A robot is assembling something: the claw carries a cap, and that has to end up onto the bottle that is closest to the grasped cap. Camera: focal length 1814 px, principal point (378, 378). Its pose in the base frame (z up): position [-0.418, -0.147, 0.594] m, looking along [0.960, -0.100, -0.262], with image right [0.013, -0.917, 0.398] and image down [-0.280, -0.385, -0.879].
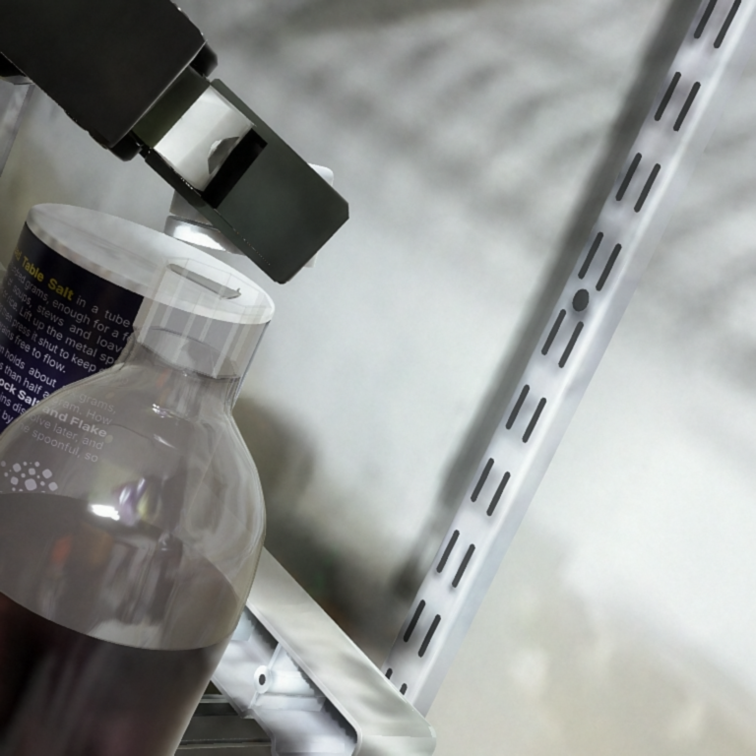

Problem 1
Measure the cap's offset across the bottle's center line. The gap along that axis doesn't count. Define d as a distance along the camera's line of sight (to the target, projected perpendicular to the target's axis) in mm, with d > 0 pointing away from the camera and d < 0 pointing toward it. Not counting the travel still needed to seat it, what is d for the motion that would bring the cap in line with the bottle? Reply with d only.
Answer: 17.3
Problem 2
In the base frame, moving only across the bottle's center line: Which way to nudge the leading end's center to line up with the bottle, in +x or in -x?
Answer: +x
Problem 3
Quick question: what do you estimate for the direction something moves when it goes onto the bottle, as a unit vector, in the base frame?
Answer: [0.00, 0.00, -1.00]
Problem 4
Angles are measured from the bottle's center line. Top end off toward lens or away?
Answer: away
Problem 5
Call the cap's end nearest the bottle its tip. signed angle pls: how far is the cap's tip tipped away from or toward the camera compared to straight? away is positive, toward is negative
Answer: -10°
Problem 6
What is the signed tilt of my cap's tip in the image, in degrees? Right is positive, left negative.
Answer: 10°
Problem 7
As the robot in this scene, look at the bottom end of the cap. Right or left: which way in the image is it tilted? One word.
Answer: right
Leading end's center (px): (239, 250)
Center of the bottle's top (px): (216, 281)
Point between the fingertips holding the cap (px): (307, 243)
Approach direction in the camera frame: [-0.40, 0.88, 0.26]
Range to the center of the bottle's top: 39.6 cm
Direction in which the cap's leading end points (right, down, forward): [-0.22, 0.97, 0.11]
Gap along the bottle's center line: 12.3 mm
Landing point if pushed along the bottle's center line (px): (216, 304)
